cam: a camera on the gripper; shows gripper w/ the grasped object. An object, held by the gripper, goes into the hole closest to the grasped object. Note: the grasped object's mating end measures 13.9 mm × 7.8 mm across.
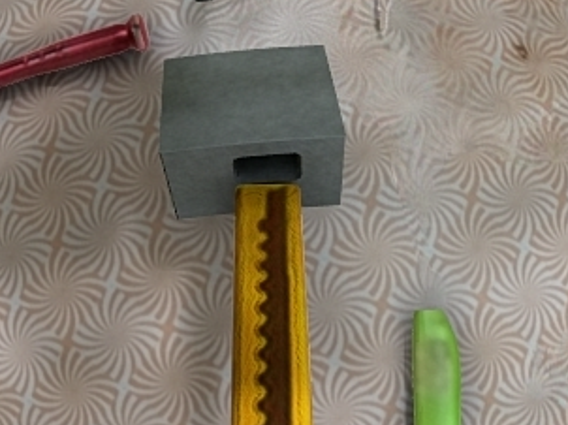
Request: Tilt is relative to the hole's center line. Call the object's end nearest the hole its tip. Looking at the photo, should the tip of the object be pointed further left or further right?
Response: It should be pointed further left.

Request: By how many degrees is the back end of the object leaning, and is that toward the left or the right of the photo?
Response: 3°, toward the left.

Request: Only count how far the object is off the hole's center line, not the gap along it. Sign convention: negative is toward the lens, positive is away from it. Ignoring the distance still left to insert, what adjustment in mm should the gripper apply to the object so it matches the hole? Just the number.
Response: -5.4

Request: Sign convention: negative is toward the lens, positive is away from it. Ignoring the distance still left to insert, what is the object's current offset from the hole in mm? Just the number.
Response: 5.4

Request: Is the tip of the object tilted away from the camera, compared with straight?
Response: Yes

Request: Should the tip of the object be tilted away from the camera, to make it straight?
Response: No
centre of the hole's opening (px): [267, 168]
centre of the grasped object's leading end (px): [267, 194]
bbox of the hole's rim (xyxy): [231, 152, 301, 185]
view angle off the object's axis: 45°
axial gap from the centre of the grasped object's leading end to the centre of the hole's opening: 2.7 mm
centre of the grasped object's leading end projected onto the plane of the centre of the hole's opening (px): [266, 185]
